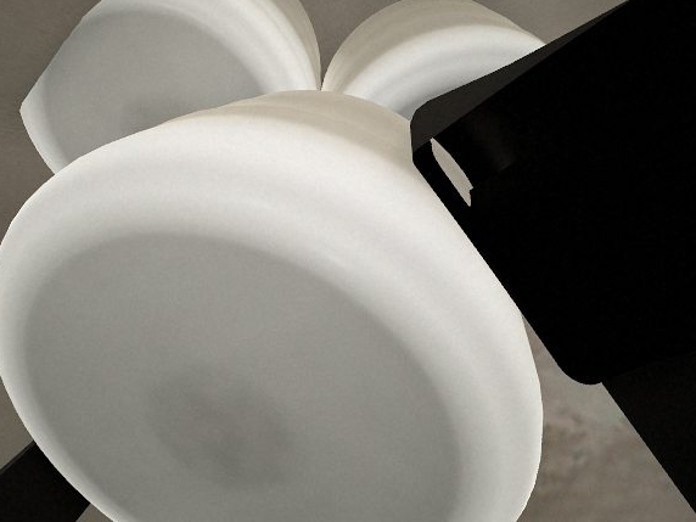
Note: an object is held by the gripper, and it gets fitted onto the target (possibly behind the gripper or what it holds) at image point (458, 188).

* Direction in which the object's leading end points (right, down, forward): [0.24, -0.39, 0.89]
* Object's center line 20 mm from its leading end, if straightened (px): (306, 384)
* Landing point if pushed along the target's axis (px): (312, 201)
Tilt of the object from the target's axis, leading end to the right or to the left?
Right
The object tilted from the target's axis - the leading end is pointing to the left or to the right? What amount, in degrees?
Right, 8°
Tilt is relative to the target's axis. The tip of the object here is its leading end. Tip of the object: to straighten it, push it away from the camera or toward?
Toward
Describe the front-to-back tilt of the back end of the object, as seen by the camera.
Leaning toward the camera
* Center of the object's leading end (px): (310, 268)
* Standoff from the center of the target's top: 18.8 mm
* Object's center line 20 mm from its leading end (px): (266, 351)
